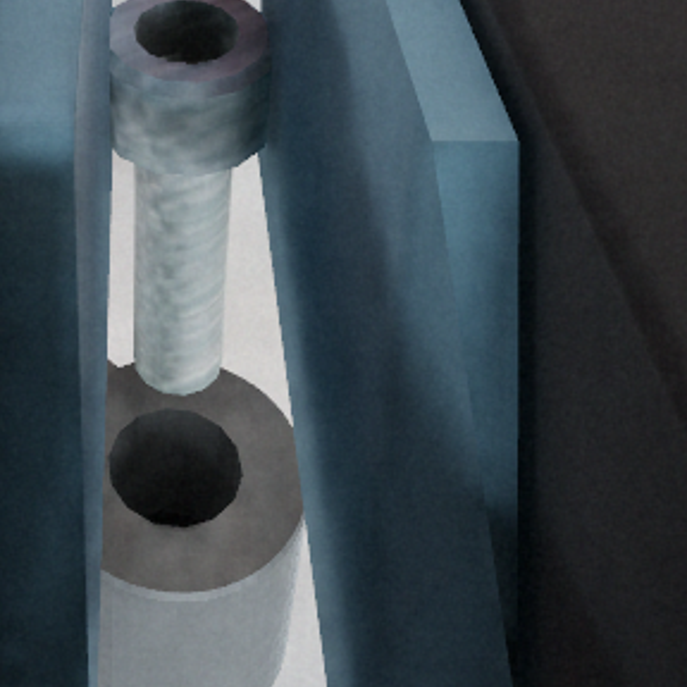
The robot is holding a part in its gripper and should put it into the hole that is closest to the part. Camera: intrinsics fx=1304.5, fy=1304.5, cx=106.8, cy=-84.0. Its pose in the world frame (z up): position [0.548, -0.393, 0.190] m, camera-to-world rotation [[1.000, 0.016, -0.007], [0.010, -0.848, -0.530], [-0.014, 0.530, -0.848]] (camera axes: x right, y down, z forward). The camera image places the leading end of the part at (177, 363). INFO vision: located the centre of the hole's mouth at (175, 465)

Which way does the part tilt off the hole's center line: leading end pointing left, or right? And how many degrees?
Right, 1°
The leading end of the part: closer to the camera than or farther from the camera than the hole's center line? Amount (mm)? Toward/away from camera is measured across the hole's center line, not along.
Farther, 4.9 mm
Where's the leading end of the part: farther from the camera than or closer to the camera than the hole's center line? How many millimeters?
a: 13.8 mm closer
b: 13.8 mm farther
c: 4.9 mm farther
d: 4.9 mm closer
c
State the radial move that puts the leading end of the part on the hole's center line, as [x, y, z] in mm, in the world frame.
[-0.2, 0.0, 4.9]
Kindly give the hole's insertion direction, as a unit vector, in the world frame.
[0.00, -1.00, 0.00]
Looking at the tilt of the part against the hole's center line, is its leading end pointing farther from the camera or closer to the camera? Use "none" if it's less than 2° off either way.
none
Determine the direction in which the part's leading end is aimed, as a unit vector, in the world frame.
[0.02, -1.00, 0.00]
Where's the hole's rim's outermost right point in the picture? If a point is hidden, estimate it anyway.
(242, 471)
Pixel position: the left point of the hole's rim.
(108, 459)
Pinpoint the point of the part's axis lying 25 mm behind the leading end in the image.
(186, 46)
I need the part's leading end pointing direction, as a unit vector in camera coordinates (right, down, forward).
[0.01, 0.85, 0.53]
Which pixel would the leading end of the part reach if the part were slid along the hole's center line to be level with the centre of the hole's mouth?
(175, 397)
